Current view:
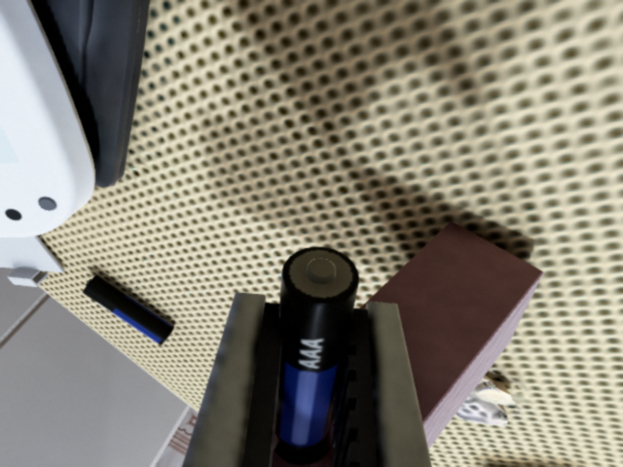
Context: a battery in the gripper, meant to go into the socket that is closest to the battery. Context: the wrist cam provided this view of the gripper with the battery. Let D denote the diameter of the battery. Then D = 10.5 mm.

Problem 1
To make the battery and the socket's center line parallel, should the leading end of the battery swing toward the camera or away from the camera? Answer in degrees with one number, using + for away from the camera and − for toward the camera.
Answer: 1
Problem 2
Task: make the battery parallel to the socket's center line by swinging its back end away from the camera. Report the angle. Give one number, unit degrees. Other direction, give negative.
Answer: -1
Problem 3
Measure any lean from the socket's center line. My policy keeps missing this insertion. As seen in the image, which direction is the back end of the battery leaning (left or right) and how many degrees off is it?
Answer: Right, 4 degrees
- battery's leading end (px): (300, 424)
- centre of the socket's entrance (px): (301, 432)
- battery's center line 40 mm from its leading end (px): (318, 288)
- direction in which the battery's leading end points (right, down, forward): [-0.08, 0.72, 0.69]
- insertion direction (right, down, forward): [-0.01, 0.70, 0.71]
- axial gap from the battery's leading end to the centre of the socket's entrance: 2.9 mm
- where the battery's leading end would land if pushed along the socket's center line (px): (300, 431)
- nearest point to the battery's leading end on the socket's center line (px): (301, 425)
